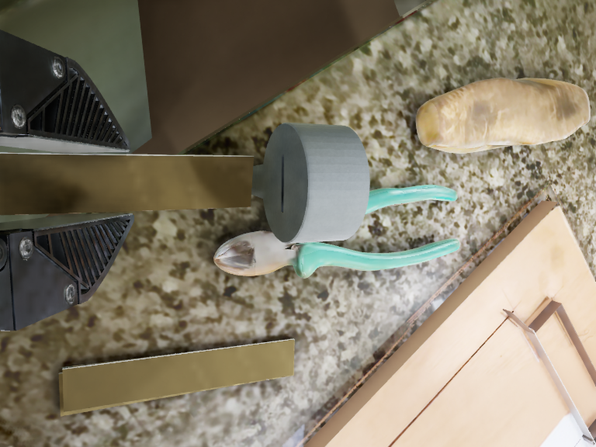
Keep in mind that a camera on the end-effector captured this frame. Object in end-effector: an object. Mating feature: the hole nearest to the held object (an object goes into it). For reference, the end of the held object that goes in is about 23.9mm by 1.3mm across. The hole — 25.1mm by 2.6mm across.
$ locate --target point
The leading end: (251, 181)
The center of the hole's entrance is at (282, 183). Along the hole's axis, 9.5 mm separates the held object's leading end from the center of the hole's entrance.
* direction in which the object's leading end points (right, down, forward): [0.91, -0.04, 0.42]
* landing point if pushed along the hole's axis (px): (271, 181)

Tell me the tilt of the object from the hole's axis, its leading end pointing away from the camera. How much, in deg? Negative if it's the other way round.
0

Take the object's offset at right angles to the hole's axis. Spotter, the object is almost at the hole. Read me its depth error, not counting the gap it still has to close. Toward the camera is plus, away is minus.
-13.2 mm

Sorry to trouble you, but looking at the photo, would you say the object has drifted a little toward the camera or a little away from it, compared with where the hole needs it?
away

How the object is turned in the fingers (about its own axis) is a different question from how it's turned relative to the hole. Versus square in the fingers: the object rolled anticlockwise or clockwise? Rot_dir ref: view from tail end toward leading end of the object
clockwise

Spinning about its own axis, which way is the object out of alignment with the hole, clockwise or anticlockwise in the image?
It's out clockwise.

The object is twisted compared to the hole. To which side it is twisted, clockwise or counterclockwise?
Clockwise

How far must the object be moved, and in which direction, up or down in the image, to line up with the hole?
0.9 mm down

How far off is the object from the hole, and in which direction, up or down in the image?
0.9 mm up
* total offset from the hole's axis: 13.2 mm
